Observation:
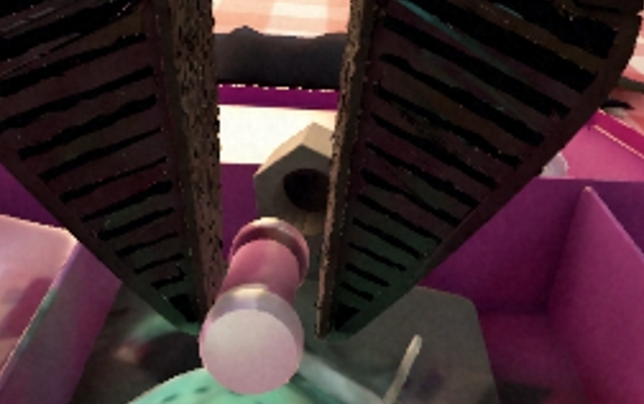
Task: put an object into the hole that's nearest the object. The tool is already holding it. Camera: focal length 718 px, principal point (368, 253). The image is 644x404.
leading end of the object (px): (271, 253)
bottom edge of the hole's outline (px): (307, 235)
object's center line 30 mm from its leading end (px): (243, 326)
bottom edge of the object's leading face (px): (272, 289)
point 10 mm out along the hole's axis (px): (303, 213)
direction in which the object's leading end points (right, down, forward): [-0.01, -0.30, 0.95]
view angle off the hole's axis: 13 deg
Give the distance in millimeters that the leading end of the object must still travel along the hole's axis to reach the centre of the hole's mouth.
Can't tell exactly when looking along the axis: probably 25 to 41 mm. A look from the side would settle it.
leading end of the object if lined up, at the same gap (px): (292, 244)
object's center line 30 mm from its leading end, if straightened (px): (242, 322)
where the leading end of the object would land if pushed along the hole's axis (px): (289, 209)
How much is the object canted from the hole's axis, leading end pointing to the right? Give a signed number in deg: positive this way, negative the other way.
0
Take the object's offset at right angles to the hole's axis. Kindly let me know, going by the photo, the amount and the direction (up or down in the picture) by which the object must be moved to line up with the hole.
Up, 1.5 mm
